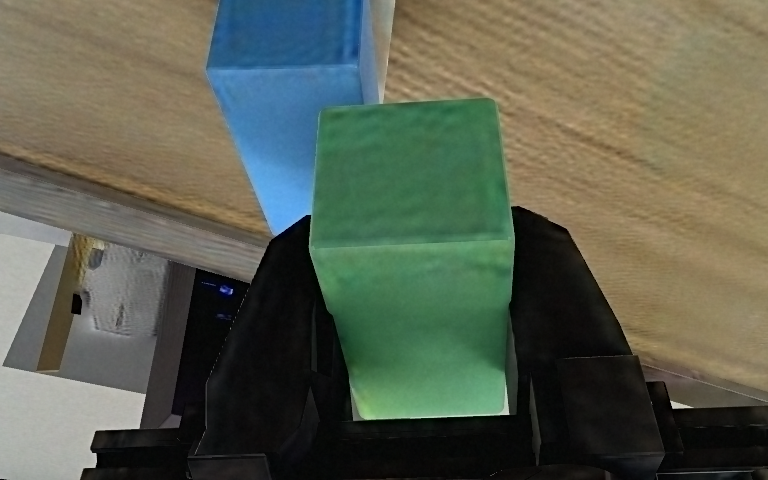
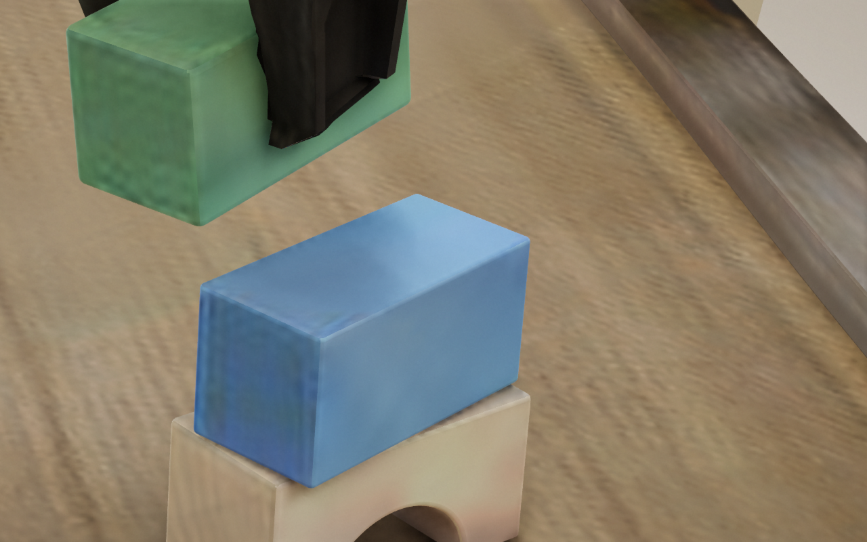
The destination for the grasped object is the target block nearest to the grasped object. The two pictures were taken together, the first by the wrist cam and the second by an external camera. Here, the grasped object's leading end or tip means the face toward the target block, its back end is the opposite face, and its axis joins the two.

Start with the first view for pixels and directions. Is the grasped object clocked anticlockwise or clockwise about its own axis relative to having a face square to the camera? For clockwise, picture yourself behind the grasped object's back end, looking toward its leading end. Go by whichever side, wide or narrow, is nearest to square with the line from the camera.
anticlockwise

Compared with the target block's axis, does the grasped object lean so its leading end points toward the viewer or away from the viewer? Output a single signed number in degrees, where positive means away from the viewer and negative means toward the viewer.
+7

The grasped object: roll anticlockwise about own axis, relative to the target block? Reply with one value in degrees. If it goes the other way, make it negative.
+1

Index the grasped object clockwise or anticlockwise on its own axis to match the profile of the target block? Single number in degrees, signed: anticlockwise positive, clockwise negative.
-1

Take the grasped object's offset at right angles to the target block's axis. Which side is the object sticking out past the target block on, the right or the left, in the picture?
right

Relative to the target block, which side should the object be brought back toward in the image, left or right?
Left

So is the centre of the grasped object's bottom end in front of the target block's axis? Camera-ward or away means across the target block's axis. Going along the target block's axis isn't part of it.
yes

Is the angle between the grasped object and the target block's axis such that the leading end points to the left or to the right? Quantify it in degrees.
left, 1°

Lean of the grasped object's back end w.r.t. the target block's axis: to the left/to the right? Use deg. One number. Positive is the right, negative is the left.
+1
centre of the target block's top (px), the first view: (307, 164)
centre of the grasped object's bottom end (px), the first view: (417, 210)
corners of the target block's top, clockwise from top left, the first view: (202, 70), (357, 64), (385, 235), (271, 237)
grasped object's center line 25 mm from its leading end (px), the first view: (421, 323)
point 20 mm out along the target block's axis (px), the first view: (299, 246)
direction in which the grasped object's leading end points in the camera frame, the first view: [0.00, -0.79, 0.61]
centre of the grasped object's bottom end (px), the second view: (248, 143)
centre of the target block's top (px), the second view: (368, 260)
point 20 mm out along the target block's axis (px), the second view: (376, 154)
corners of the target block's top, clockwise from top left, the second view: (194, 284), (411, 188), (535, 237), (322, 339)
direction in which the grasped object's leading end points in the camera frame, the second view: [0.03, 0.87, 0.48]
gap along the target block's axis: 16 mm
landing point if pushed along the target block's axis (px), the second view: (243, 227)
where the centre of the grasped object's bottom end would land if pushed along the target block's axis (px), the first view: (418, 144)
